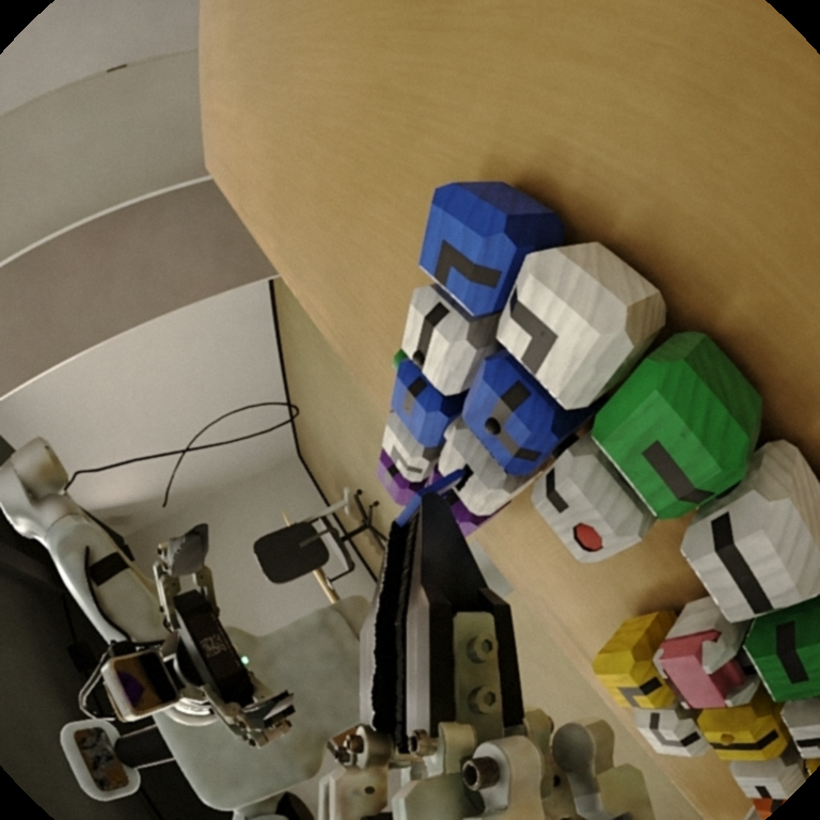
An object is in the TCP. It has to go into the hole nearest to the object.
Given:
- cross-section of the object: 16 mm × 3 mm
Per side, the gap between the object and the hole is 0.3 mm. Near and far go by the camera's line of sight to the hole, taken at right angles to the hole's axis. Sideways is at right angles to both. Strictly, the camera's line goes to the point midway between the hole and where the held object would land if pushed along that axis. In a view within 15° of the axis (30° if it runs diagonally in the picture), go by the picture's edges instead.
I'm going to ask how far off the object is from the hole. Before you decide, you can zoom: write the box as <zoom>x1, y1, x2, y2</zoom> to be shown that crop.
<zoom>400, 450, 520, 570</zoom>
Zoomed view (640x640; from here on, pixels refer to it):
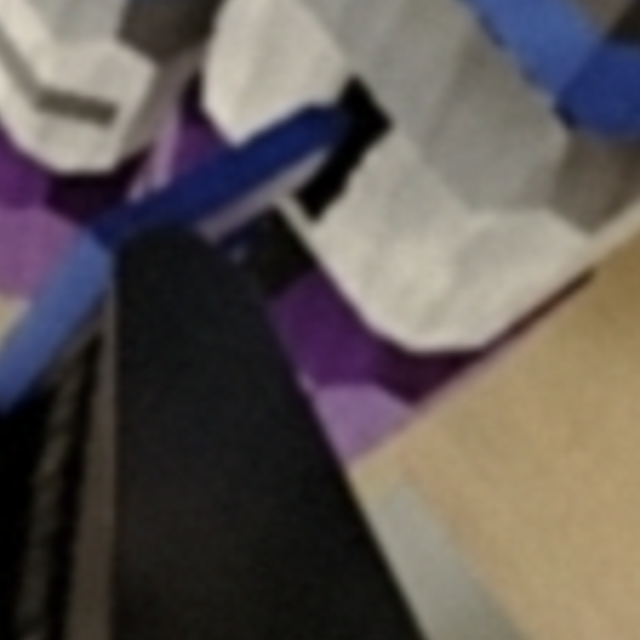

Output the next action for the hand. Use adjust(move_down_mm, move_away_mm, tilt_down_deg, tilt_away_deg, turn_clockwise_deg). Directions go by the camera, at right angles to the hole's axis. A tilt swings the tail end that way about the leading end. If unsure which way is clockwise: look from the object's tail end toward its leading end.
adjust(0.1, 0.7, 0, 19, 2)
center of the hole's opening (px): (327, 156)
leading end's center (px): (291, 177)
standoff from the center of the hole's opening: 3 mm
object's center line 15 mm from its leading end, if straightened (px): (91, 297)
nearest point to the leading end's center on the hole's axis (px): (288, 181)
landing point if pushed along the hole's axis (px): (331, 152)
